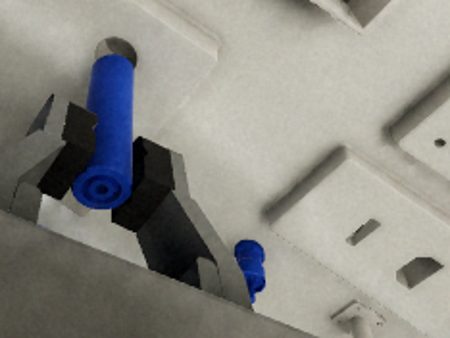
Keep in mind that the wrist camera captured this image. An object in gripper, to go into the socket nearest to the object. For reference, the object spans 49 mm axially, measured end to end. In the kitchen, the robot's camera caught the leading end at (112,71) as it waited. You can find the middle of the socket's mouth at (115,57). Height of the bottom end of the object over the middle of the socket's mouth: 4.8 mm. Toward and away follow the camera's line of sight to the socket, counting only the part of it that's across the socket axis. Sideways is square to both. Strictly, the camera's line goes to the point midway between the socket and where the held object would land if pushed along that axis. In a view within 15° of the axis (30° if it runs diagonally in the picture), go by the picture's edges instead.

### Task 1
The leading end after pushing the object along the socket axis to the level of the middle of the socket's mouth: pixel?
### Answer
(116,64)

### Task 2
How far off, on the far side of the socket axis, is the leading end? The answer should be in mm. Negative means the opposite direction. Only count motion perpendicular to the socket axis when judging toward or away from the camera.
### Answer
3.0

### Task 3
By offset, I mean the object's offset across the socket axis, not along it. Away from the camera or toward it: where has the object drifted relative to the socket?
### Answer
Away from it

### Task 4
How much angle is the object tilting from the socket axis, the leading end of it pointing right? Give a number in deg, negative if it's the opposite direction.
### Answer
-13
